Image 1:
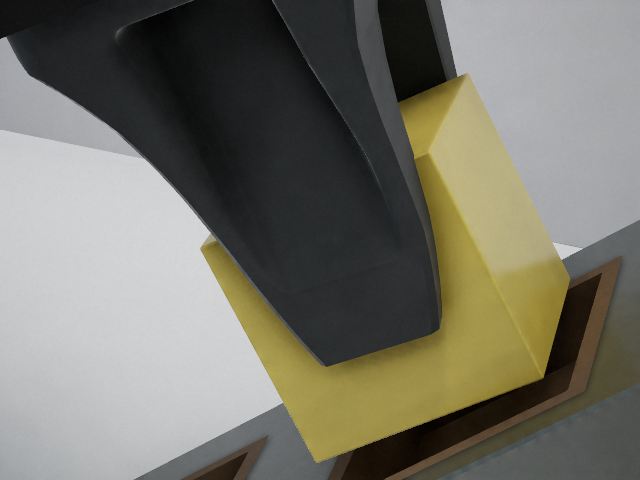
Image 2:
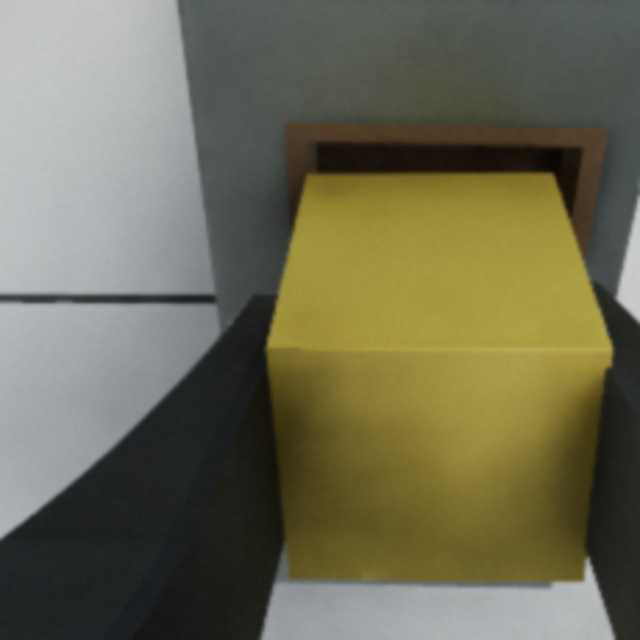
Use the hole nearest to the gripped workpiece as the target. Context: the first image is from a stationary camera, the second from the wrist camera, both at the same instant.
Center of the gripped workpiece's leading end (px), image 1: x=447, y=368

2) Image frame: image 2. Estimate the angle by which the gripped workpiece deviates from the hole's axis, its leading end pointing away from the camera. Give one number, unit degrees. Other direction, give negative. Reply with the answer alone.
6

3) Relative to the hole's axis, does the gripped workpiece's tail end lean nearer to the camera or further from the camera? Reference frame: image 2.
Nearer
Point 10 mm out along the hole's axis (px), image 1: x=436, y=336
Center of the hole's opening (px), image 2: x=438, y=250
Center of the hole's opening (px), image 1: x=469, y=385

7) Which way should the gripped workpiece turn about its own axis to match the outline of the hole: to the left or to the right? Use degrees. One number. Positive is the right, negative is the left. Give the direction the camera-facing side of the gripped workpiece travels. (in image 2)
2

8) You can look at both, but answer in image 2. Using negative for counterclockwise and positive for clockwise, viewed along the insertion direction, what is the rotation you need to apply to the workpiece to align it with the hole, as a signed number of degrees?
+2°
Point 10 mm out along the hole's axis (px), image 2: x=441, y=292

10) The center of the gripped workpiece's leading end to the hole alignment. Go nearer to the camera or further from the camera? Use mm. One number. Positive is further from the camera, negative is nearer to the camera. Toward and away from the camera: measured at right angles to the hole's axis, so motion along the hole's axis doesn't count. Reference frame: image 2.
-2

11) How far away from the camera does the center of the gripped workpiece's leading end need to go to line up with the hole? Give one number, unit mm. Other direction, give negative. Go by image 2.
-2
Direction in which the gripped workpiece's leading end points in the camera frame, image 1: [0.45, 0.86, 0.24]
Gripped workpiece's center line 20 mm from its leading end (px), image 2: x=432, y=359
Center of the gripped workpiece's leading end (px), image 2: x=428, y=274
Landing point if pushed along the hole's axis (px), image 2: x=428, y=259
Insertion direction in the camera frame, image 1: [0.55, 0.81, 0.21]

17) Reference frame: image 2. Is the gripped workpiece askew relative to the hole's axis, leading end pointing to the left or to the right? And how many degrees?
0 degrees

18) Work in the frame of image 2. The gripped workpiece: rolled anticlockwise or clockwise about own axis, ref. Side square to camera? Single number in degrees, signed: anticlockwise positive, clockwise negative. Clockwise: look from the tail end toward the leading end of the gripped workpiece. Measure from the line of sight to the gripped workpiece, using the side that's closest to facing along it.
-2
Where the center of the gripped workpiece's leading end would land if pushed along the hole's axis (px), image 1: x=459, y=386

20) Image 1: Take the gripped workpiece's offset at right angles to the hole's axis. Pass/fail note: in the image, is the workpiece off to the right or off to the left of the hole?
Off to the left
